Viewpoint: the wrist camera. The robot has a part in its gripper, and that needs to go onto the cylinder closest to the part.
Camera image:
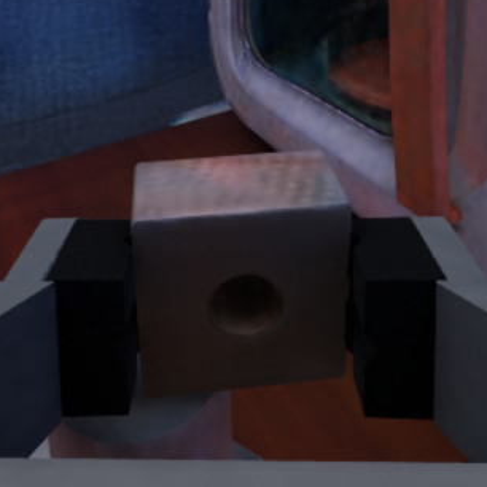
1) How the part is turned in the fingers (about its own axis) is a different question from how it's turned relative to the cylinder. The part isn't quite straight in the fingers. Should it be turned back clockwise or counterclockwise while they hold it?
It should be turned back clockwise, 7 degrees.
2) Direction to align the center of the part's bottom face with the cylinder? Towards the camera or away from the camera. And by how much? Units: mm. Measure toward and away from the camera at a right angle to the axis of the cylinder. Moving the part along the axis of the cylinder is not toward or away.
Away, 2.2 mm
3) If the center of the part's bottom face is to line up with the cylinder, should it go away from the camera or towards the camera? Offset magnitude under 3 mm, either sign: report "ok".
ok
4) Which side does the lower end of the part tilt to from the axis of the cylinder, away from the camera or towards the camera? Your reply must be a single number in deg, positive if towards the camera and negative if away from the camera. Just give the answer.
0
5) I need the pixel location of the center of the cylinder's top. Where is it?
(136, 349)
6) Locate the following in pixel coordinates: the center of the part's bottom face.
(239, 347)
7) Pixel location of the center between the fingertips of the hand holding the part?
(242, 257)
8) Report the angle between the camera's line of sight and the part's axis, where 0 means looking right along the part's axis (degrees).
44°
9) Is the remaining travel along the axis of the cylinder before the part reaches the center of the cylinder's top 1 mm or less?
Yes
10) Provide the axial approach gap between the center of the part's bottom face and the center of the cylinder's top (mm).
0.7 mm
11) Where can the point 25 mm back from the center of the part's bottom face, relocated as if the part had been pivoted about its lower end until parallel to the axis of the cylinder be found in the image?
(236, 206)
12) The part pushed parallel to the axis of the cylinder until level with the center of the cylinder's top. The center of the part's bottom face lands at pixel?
(239, 351)
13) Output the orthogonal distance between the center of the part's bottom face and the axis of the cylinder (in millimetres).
16.1 mm
